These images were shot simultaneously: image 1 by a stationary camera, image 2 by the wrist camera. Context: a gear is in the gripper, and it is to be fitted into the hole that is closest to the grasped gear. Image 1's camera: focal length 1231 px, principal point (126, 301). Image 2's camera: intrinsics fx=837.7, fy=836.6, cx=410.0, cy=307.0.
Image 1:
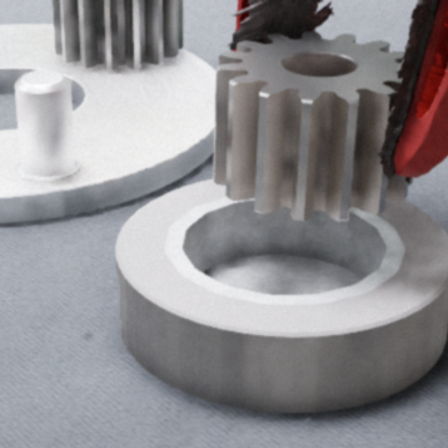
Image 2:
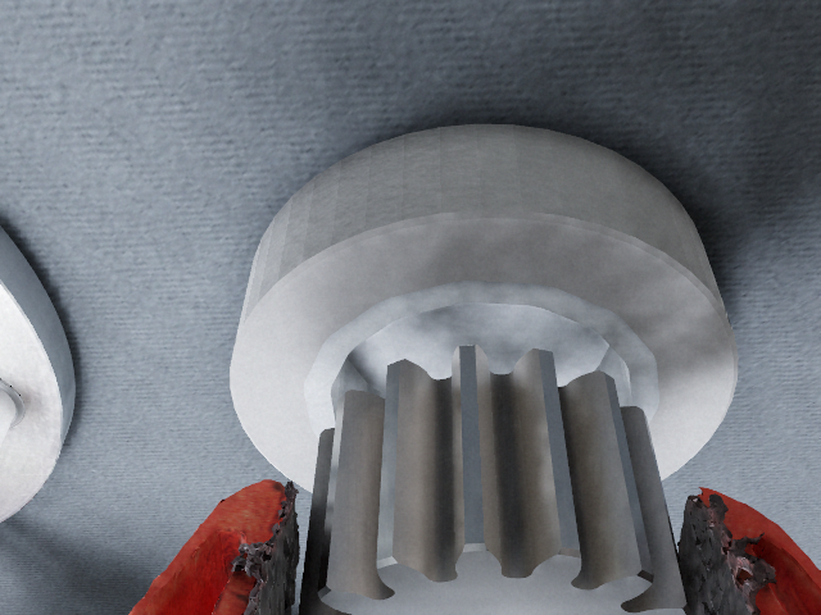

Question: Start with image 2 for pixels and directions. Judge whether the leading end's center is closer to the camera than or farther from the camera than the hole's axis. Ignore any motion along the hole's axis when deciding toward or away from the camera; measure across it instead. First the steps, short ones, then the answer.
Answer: Image 2: leading end at (482, 453), hole at (480, 407)
Image 1: leading end at (311, 178), hole at (283, 243)
Let g be the gap along the axis, d the offset away from image 2's camera, and s the offset to the right in image 2
s ≈ 0.0 mm
In image 2 it looks 6.0 mm out along the axis: 0.79 g + 0.61 d = 6.0
In image 1 it looks 14.2 mm out along the axis: 0.88 g - 0.33 d - 0.34 s = 14.2
Solving: g = 13.3 mm, d = -7.4 mm
So: Closer
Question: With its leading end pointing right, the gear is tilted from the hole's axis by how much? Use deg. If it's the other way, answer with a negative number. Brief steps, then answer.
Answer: Leading end at (482, 453)
20 mm back along its center line: (490, 599)
If it were straight, that would be at (490, 601)
The difference has a component of 0.4 px left
At about 8.89 px/mm, that's 0.4 / 8.89 = 0.0 mm
Its back end leans asin(0.0 / 20) = 0° that way
So: 0
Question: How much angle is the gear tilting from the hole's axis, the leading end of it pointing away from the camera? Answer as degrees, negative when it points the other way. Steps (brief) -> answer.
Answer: Leading end at (482, 453)
20 mm back along its center line: (490, 599)
If it were straight, that would be at (490, 601)
The difference has a component of 1.5 px closer to the camera
At about 4.01 px/mm, that's 1.5 / 4.01 = 0.4 mm
Its back end leans asin(0.4 / 20) = 1° that way, so its leading end points farther from the camera
So: 1
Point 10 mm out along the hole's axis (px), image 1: (285, 202)
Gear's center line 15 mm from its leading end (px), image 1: (316, 112)
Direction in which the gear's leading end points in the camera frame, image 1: [0.01, 0.86, 0.51]
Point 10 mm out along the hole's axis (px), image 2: (483, 464)
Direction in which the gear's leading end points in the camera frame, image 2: [0.02, -0.70, 0.72]
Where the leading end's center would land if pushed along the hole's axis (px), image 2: (478, 374)
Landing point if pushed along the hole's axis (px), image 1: (308, 233)
